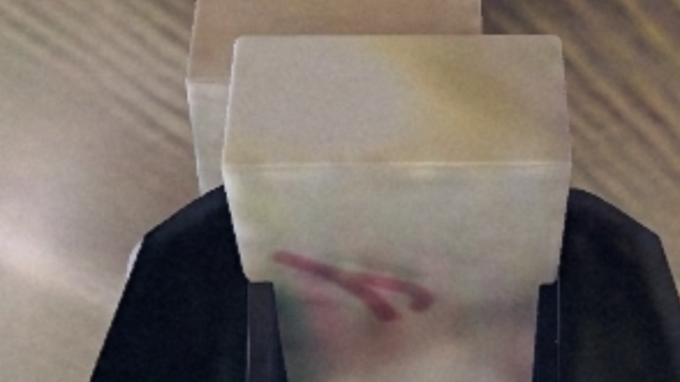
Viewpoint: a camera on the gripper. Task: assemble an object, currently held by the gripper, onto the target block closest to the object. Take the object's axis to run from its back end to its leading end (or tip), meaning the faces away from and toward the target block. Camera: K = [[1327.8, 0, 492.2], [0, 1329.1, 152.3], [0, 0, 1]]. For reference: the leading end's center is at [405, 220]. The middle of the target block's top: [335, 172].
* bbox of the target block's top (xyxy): [181, 79, 486, 249]
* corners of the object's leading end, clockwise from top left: [234, 32], [561, 30], [526, 352], [293, 356]
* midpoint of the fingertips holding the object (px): [404, 264]
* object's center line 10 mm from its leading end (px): [405, 301]
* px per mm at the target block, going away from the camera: 5.5
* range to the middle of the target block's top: 13.8 cm
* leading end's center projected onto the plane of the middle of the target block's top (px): [405, 202]
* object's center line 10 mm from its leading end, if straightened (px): [404, 302]
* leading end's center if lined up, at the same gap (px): [334, 190]
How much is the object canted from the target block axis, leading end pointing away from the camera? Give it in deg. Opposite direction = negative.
1
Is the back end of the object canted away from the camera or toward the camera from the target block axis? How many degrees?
1 deg toward
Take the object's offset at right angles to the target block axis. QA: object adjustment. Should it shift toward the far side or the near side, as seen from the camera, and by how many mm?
Near side, 5.3 mm
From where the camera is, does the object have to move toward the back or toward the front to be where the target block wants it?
front
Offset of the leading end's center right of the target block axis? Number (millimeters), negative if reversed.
7.5
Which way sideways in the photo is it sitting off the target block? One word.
right
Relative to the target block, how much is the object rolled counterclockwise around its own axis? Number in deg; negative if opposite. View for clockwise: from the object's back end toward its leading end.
4
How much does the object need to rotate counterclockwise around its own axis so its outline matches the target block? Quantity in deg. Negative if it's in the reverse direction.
-4
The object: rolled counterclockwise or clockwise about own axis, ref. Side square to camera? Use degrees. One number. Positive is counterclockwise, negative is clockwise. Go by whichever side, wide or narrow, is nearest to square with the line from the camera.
1
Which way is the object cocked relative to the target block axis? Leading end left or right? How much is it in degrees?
0 deg
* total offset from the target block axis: 9.2 mm
